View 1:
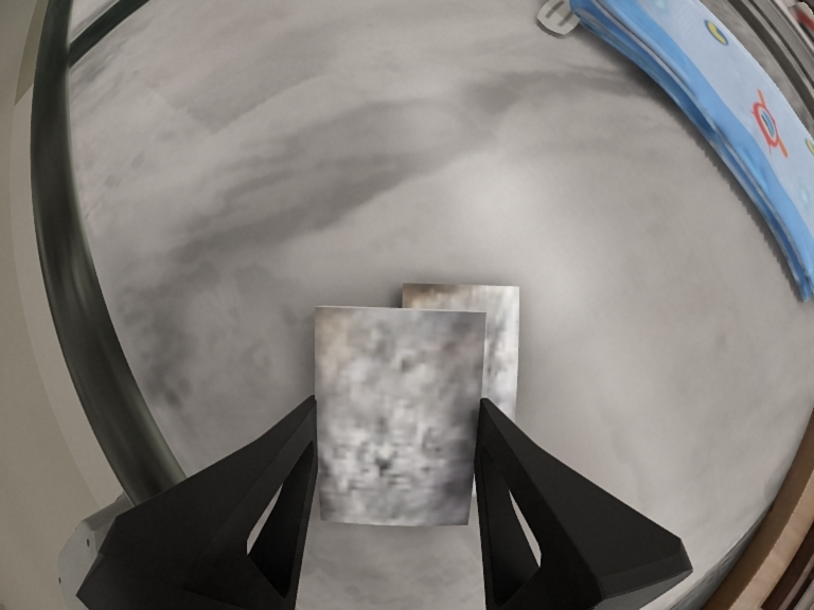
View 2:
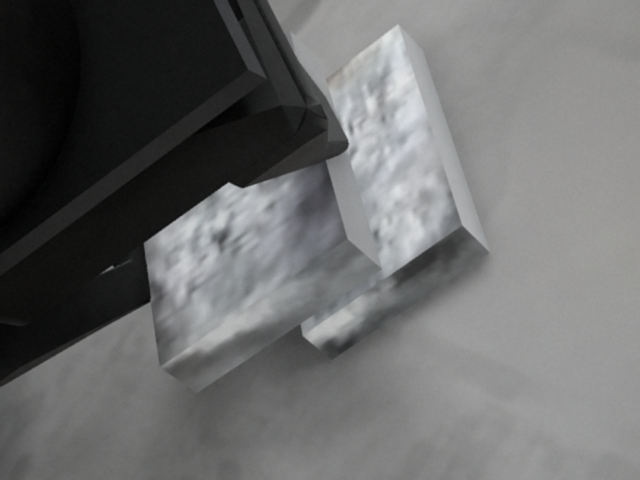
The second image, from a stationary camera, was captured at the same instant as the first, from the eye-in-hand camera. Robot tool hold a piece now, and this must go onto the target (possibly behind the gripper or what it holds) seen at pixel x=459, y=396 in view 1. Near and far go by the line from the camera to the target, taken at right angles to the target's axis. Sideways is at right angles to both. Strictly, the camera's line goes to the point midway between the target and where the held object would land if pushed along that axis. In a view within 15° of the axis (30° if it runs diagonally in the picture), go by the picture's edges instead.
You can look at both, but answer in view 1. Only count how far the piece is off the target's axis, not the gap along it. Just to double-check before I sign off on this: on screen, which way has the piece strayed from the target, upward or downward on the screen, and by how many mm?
Downward, 5 mm

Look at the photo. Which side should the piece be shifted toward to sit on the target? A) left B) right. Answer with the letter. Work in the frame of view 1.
B

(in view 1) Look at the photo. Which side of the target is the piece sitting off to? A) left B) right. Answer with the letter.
A

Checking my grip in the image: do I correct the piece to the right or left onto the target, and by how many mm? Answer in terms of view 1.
Right, 22 mm

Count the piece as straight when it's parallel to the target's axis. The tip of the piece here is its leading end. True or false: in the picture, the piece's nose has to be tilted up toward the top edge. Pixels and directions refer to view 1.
False

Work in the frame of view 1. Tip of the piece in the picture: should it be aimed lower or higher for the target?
lower
